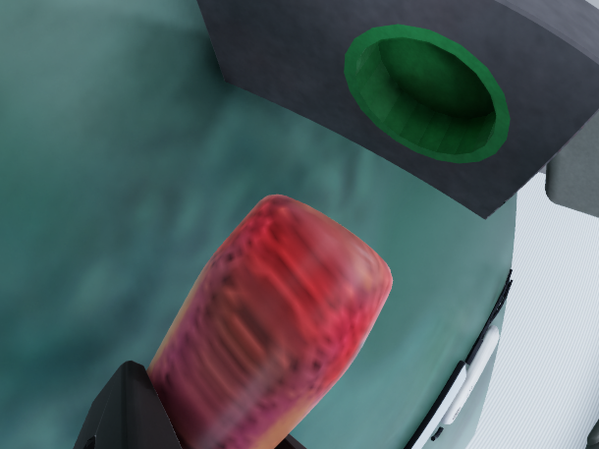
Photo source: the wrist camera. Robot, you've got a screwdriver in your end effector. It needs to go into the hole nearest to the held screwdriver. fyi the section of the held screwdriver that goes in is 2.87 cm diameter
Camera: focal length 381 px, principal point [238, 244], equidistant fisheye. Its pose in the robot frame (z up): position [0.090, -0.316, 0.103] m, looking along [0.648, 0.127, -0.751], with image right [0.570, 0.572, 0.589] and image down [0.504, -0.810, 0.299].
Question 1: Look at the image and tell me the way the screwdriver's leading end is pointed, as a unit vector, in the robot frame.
[-0.11, 0.99, 0.10]
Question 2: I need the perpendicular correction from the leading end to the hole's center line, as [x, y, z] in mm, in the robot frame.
[1.3, 0.0, 1.4]
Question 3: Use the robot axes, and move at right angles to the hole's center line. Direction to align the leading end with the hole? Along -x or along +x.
+x
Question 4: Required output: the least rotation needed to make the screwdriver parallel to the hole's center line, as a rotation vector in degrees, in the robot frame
[-6, 0, -6]
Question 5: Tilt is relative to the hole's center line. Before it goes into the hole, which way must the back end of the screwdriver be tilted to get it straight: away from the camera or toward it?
The back end must be tilted 8° toward the camera.
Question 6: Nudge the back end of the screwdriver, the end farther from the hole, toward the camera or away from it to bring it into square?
Toward the camera
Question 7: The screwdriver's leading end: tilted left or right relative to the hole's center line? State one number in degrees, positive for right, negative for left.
1
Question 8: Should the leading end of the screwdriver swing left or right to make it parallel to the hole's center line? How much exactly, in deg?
1° left
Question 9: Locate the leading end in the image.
[333, 232]
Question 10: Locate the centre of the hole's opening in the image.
[423, 101]
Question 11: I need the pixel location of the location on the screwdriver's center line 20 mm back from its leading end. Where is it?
[266, 330]
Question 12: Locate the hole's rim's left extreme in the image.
[356, 63]
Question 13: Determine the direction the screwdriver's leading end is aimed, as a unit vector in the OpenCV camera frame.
[0.56, -0.83, -0.02]
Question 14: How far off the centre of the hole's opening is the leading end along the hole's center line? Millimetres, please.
34.3 mm
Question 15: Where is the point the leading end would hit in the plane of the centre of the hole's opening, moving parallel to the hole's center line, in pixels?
[415, 96]
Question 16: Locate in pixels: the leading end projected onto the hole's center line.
[342, 238]
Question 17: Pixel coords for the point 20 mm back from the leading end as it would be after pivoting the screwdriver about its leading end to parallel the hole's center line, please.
[266, 332]
